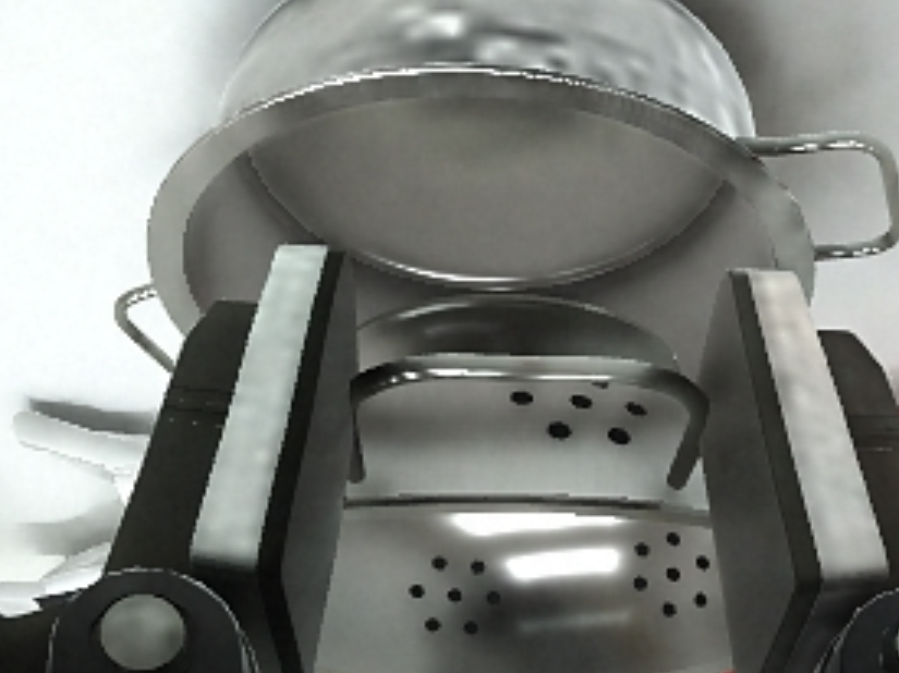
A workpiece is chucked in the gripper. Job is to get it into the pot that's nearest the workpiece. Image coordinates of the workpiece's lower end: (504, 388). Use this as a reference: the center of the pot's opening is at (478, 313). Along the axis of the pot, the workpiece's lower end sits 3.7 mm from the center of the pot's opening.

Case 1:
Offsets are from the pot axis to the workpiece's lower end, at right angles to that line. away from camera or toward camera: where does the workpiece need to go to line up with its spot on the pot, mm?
toward camera, 16 mm
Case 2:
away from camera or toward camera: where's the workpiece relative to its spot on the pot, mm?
away from camera, 16 mm
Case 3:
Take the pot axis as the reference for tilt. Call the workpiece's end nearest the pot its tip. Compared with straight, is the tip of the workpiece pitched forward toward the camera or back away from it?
The tip is pitched forward toward the camera.
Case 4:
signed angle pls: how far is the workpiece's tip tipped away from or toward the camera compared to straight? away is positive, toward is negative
-2°
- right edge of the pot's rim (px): (776, 318)
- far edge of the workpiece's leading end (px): (500, 460)
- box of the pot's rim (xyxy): [178, 100, 781, 446]
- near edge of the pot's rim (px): (483, 98)
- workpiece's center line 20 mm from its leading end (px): (504, 503)
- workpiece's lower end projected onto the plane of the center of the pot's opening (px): (504, 369)
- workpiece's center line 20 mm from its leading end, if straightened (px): (501, 502)
